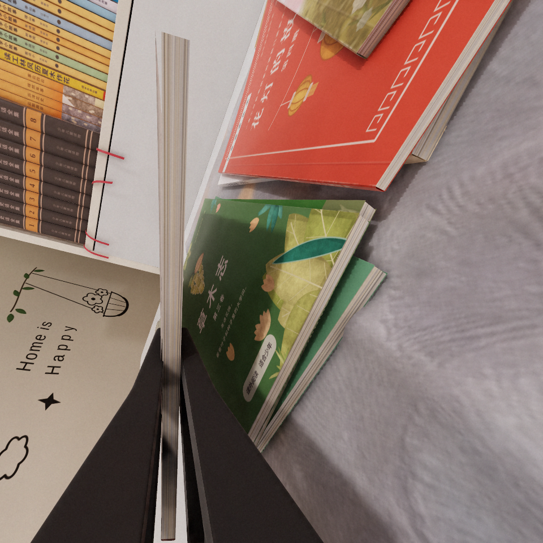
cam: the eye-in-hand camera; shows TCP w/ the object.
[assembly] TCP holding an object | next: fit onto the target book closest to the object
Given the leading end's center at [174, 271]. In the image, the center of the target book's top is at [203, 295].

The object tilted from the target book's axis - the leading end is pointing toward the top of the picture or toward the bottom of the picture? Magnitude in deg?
up, 13 deg

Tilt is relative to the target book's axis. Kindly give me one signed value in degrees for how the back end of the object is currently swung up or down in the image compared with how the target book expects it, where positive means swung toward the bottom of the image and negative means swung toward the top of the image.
+13°

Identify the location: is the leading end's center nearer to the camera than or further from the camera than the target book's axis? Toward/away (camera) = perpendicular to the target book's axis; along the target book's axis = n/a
nearer

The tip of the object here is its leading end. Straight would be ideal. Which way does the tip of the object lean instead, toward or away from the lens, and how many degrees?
Toward the lens, 10°

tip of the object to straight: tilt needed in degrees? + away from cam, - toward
+10°

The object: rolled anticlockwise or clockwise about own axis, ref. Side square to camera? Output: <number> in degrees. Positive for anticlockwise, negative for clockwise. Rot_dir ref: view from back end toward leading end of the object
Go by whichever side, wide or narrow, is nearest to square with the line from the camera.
-13

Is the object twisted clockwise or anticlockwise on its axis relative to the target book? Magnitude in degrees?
anticlockwise, 5 deg

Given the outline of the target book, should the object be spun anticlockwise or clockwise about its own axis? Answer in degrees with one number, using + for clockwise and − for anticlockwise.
5
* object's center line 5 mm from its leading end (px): [167, 271]
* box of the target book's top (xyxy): [168, 198, 361, 527]
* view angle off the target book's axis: 71 deg
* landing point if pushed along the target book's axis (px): [213, 281]
